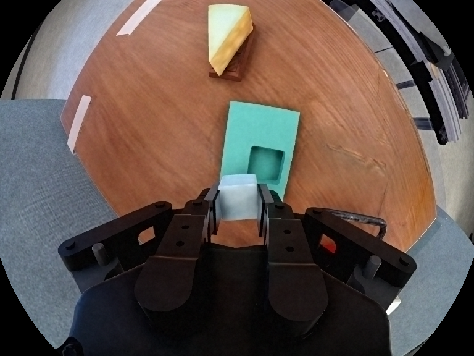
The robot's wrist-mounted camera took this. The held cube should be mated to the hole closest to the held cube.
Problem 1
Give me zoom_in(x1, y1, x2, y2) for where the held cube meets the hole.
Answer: zoom_in(160, 110, 290, 240)
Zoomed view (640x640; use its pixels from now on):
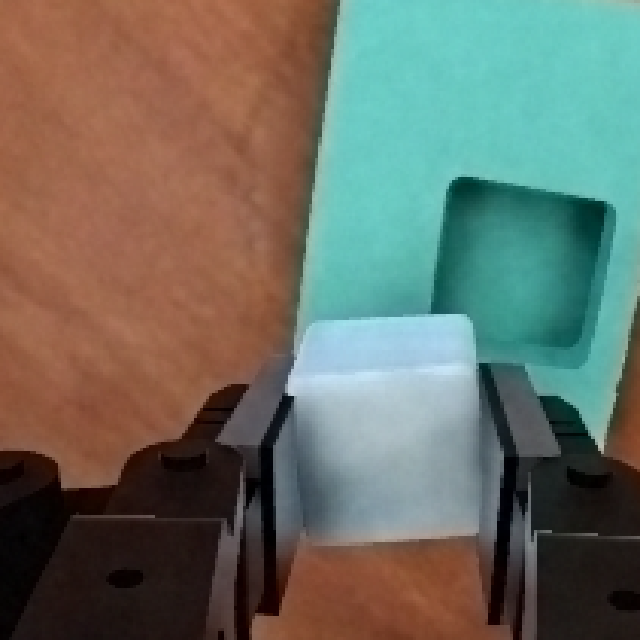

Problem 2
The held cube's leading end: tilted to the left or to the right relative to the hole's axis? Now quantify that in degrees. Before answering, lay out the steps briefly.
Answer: Leading end at [395, 398]
20 mm back along its center line: [392, 452]
If it were straight, that would be at [379, 448]
The difference has a component of 12.7 px to the right
At about 7.61 px/mm, that's 12.7 / 7.61 = 1.7 mm
Its tail end leans asin(1.7 / 20) = 5° that way, so its leading end points to the left
So: Left, 5°

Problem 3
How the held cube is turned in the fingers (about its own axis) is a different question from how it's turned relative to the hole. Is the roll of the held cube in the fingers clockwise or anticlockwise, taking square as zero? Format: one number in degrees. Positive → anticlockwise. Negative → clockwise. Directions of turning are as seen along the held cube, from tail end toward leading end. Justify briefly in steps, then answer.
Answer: Across its leading end, its midline runs from [314, 402] to [476, 393]
Square in the fingers, that would run from [313, 395] to [476, 401]
So it's rolled about 6° anticlockwise
So: +6

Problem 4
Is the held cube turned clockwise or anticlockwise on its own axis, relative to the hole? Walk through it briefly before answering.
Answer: Across its leading end, its midline runs from [314, 402] to [476, 393]
Matched to the hole, that would run from [314, 386] to [475, 410]
So it's rolled about 12° anticlockwise
So: Anticlockwise

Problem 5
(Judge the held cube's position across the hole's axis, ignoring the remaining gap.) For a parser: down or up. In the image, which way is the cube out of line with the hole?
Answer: down

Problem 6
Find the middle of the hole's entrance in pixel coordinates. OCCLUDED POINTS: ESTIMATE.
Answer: [519, 276]

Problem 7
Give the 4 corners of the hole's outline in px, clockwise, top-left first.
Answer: [448, 173], [620, 203], [585, 375], [420, 347]

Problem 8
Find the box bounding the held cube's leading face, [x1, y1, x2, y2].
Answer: [305, 309, 478, 478]

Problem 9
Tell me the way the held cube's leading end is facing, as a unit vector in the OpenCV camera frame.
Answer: [0.04, -0.28, 0.96]

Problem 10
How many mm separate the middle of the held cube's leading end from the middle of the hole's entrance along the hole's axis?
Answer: Can't tell exactly when looking along the axis: probably 16 to 32 mm. A look from the side would settle it.

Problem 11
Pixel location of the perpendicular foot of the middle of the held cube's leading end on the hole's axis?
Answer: [526, 306]

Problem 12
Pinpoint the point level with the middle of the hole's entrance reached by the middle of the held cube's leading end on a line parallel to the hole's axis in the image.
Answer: [408, 354]
